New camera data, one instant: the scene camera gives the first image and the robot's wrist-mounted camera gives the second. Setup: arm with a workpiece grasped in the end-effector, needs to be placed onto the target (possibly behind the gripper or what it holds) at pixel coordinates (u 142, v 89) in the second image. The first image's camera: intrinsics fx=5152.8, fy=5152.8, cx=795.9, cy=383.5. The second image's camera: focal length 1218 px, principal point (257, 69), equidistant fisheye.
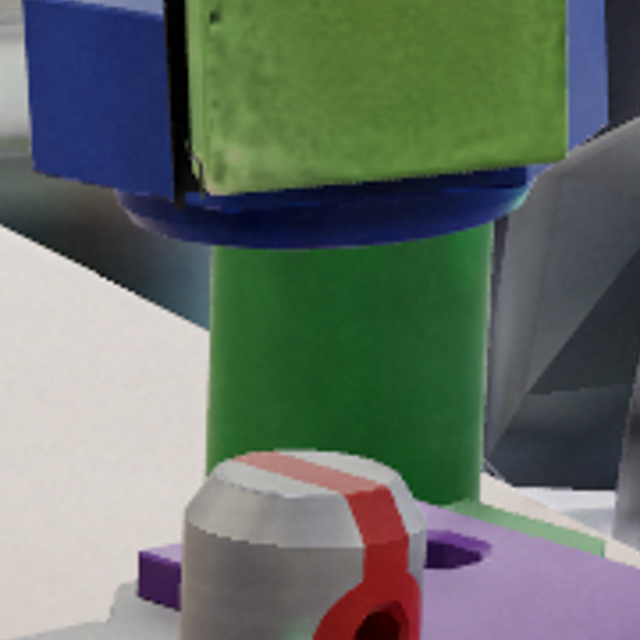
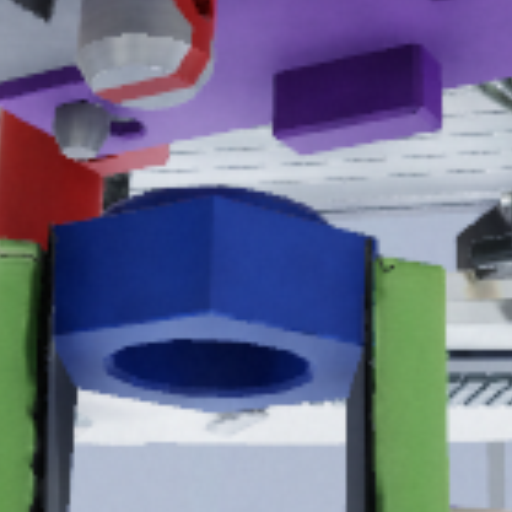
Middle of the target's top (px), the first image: (306, 471)
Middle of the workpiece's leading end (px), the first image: (327, 206)
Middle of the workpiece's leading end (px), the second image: (214, 232)
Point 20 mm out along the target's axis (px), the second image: (131, 257)
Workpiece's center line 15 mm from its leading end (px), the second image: (210, 361)
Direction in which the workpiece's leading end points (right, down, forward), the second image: [0.02, -0.87, 0.50]
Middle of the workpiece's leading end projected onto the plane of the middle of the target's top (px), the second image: (220, 100)
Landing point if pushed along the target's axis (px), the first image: (318, 438)
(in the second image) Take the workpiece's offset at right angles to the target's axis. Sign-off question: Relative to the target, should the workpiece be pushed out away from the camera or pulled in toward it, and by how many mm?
In toward the camera, 2.1 mm
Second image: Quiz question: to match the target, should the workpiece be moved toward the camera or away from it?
Toward it
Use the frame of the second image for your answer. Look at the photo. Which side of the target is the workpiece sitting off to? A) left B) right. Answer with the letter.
B
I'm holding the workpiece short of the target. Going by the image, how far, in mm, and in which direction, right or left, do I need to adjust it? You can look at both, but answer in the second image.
9.0 mm, left
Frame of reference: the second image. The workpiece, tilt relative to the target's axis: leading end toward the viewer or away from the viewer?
Away
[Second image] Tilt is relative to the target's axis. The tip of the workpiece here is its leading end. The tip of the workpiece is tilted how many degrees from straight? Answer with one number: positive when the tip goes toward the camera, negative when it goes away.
-5°
